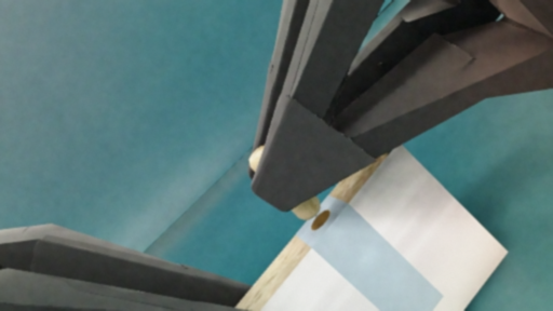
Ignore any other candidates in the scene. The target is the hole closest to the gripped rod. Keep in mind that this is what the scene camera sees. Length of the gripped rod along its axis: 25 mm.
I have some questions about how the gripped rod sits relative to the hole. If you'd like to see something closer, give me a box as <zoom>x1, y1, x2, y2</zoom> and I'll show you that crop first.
<zoom>210, 140, 370, 300</zoom>
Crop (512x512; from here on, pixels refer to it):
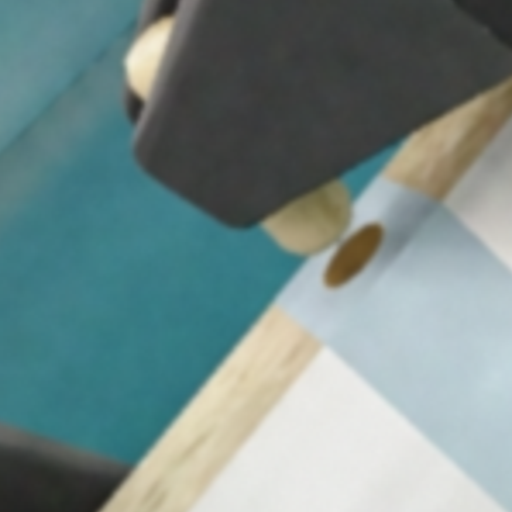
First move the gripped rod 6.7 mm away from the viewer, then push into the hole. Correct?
No. Tilt the gripped rod's tail end 5° toward the bottom of the picture and 11° away from the viewer, pivoting on its leading end. Then make that move, and guide it straight in.
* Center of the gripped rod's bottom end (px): (324, 228)
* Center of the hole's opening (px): (353, 255)
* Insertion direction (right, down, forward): [0.72, 0.64, 0.25]
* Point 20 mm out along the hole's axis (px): (202, 123)
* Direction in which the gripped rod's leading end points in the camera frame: [0.61, 0.67, 0.42]
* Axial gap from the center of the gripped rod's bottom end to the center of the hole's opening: 6.8 mm
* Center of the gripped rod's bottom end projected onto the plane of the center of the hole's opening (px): (376, 273)
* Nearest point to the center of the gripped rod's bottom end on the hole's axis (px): (303, 211)
